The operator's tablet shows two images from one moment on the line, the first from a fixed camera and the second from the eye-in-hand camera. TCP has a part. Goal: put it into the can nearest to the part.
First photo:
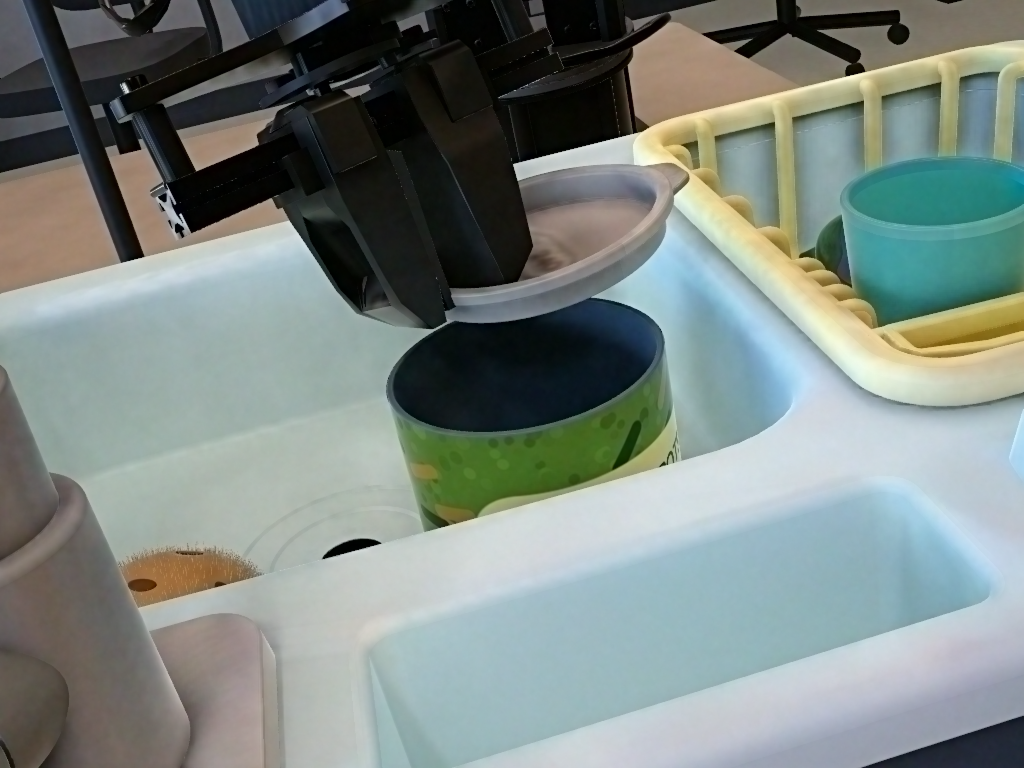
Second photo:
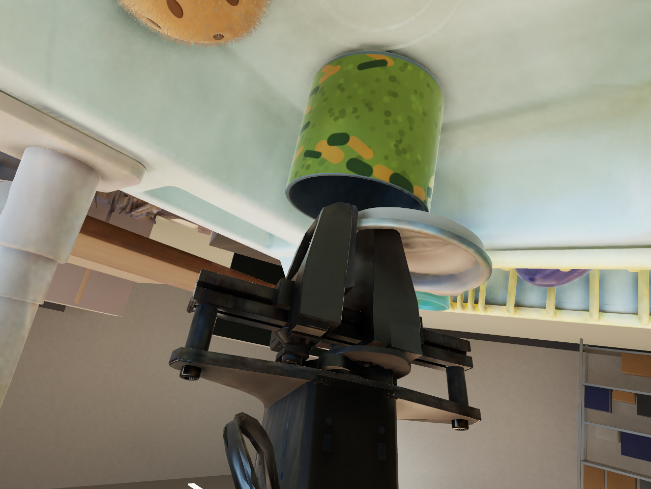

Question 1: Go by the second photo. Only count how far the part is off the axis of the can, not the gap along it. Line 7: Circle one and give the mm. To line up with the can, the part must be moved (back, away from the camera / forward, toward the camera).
Back, away from the camera, 2.3 mm
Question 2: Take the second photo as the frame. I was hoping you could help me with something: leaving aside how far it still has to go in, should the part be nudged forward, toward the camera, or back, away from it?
back
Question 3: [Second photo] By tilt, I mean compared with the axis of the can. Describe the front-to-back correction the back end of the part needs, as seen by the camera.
Leaning away from the camera
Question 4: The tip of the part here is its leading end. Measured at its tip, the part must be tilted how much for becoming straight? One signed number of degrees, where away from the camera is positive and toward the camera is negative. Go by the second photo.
-6°
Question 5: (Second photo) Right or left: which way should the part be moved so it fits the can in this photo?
left
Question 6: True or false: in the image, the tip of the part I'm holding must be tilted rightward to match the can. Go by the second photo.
False
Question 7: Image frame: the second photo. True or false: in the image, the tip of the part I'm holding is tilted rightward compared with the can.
True
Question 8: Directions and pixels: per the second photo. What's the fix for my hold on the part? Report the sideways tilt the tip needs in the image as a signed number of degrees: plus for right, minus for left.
-4°
